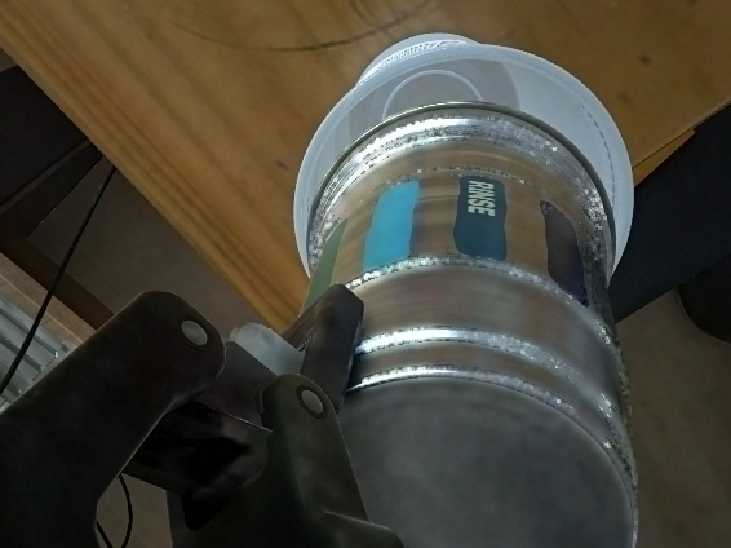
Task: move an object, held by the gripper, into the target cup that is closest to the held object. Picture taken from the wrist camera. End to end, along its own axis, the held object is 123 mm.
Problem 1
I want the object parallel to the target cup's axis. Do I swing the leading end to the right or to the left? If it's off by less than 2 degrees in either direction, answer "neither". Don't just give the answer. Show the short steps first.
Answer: Leading end at (456, 252)
50 mm back along its center line: (453, 329)
If it were straight, that would be at (475, 329)
The difference has a component of 21.2 px to the left
At about 3.92 px/mm, that's 21.2 / 3.92 = 5.4 mm
Its tail end leans asin(5.4 / 50) = 6° that way, so its leading end points to the right
Answer: Left
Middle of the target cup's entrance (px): (462, 220)
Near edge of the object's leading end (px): (417, 105)
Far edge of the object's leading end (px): (490, 379)
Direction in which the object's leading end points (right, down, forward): [0.14, -0.45, 0.88]
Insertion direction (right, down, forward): [0.03, -0.44, 0.90]
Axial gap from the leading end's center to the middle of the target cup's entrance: 26.9 mm
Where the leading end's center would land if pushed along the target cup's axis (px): (449, 221)
